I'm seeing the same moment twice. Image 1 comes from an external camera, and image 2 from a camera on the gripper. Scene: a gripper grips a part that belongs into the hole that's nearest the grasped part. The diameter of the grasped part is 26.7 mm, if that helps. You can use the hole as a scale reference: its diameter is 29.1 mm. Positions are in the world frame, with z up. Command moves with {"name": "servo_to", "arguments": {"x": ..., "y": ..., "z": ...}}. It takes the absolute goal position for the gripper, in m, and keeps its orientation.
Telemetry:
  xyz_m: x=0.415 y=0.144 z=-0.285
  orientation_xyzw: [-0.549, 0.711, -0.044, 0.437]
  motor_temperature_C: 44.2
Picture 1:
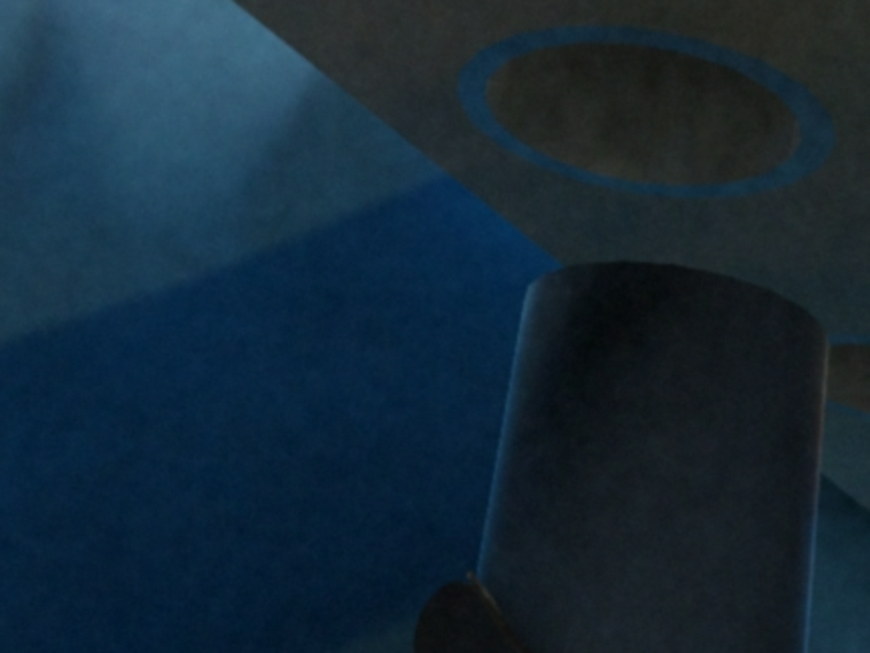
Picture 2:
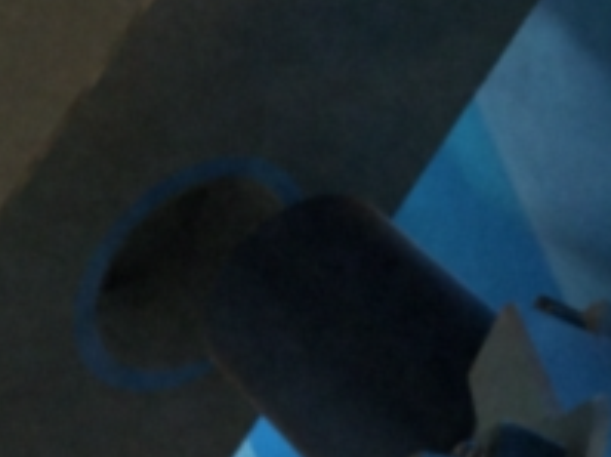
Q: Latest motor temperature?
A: 44.2 C
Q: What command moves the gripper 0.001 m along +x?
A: {"name": "servo_to", "arguments": {"x": 0.416, "y": 0.144, "z": -0.285}}
